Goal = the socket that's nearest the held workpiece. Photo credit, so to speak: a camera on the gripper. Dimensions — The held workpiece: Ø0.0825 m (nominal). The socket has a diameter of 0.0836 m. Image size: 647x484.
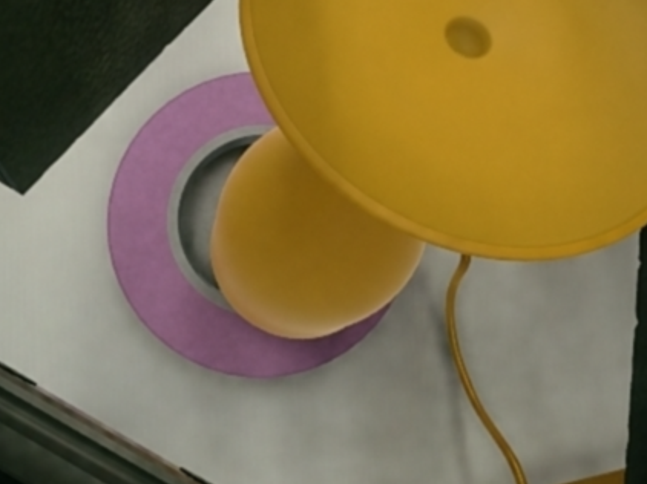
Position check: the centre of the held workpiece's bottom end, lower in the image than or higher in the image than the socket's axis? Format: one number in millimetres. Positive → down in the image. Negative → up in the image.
13.8

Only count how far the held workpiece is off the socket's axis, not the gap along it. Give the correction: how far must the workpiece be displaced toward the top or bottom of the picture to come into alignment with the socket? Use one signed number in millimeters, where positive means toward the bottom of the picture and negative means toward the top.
-13.8 mm

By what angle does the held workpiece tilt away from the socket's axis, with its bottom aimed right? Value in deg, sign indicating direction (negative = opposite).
-2

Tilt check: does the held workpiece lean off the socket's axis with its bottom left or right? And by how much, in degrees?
2° left

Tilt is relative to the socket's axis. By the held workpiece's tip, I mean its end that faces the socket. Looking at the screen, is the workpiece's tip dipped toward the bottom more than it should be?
Yes
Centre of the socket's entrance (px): [264, 218]
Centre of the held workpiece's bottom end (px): [299, 246]
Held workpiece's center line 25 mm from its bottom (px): [309, 234]
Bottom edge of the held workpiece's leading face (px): [303, 338]
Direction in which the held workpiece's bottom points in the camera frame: [-0.13, 0.32, 0.94]

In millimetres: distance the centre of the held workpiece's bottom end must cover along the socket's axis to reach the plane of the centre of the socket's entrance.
Hard to tell when looking along the axis: probably 0 to 13 mm. A look from the side would settle it.
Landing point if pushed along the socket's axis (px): [296, 247]
